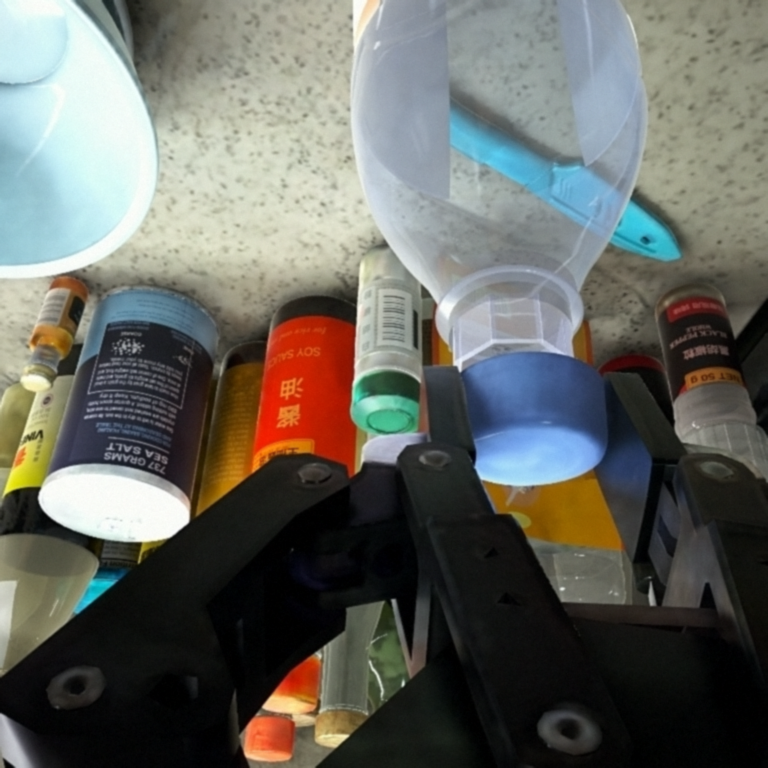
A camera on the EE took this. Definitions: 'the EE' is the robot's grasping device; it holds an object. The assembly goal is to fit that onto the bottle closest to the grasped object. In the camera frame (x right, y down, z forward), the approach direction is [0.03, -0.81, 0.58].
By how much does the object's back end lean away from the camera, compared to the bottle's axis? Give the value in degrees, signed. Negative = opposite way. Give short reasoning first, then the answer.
If it were straight, the object would be seen about 55° from end-on
It's seen about 61° from end-on
Its back end leans 61 - 55 = 6° farther from the camera, so its leading end points closer to the camera
Answer: 6

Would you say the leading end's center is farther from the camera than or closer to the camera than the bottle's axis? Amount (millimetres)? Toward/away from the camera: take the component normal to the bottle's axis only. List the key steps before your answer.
Leading end at [525, 391], bottle at [512, 375]
Gap along the axis ≈ 5.8 mm
Pushed straight on, it lands at [523, 368]
Its miss has a component of 5.4 px closer to the camera
Scale that way ≈ 2.75 px/mm
Offset = 5.4 / 2.75 = 2.0 mm
Answer: 2.0 mm closer
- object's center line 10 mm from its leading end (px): [527, 434]
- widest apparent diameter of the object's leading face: 156 px
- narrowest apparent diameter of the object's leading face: 75 px
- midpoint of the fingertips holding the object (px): [524, 410]
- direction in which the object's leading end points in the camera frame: [0.03, -0.87, 0.50]
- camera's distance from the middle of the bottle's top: 18.1 cm
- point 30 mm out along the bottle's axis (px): [521, 500]
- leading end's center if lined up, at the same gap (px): [514, 397]
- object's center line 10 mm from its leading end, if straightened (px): [528, 432]
